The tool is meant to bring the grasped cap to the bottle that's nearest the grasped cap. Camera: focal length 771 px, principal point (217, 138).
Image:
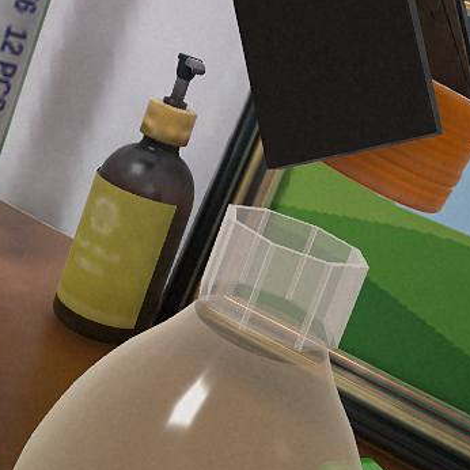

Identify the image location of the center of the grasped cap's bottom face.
(356, 165)

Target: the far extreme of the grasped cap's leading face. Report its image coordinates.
(359, 152)

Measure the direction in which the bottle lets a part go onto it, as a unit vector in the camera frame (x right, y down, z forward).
[-0.33, 0.93, 0.14]

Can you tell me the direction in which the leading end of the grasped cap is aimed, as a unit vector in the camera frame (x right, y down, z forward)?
[-0.46, 0.86, 0.21]

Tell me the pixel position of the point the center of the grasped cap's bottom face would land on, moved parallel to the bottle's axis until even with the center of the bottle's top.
(326, 241)

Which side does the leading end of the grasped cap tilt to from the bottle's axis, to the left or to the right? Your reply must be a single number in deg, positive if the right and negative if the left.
-9

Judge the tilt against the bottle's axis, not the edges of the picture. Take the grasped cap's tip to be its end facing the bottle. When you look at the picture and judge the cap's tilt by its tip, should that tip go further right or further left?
The tip should go further right.

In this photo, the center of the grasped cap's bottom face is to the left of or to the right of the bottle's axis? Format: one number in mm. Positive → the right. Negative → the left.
5

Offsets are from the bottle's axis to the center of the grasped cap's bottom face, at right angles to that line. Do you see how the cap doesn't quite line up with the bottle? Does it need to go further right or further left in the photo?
It needs to go further left.

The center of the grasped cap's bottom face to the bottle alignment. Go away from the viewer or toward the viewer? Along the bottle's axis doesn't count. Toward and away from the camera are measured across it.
toward

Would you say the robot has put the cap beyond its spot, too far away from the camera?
Yes

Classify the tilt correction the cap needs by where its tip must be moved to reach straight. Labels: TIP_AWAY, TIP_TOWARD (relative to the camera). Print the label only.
TIP_TOWARD

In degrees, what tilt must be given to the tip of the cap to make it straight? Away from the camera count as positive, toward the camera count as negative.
-3°
